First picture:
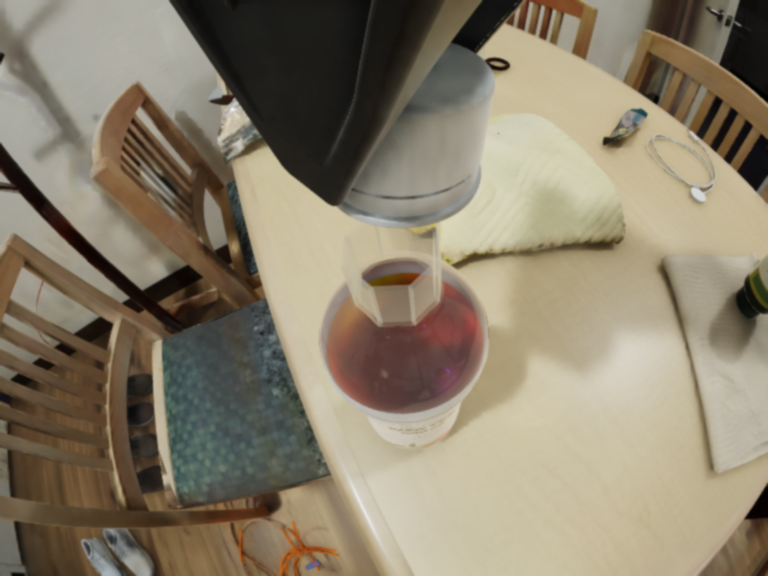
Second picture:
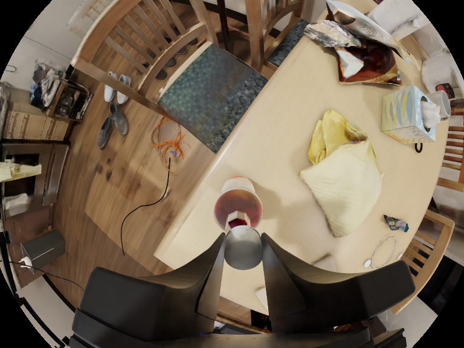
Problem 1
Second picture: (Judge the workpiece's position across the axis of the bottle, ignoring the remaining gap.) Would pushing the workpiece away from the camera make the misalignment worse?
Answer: Yes
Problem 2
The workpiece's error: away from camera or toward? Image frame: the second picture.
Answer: Away from the camera.
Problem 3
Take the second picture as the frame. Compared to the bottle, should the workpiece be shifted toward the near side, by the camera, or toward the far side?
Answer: Toward the near side, 2.5 mm.
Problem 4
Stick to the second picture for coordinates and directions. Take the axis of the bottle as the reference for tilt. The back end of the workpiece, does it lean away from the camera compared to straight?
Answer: Yes
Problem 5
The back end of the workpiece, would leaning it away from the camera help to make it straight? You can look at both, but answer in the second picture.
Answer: No
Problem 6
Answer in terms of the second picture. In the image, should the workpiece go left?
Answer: Yes
